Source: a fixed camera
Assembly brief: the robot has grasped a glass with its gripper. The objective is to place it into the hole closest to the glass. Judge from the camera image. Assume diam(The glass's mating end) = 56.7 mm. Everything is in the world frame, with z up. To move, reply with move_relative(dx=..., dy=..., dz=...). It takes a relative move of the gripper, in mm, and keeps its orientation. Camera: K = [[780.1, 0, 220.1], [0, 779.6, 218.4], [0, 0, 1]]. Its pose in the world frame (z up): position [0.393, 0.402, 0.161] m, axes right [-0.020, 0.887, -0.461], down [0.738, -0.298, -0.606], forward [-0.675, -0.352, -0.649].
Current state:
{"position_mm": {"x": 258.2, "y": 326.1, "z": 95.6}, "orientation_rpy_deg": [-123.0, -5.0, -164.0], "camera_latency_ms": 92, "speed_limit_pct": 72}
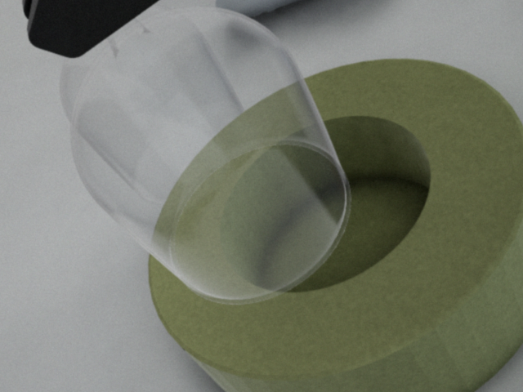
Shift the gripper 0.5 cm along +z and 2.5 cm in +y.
move_relative(dx=0.0, dy=25.0, dz=5.0)
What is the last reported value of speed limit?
72%
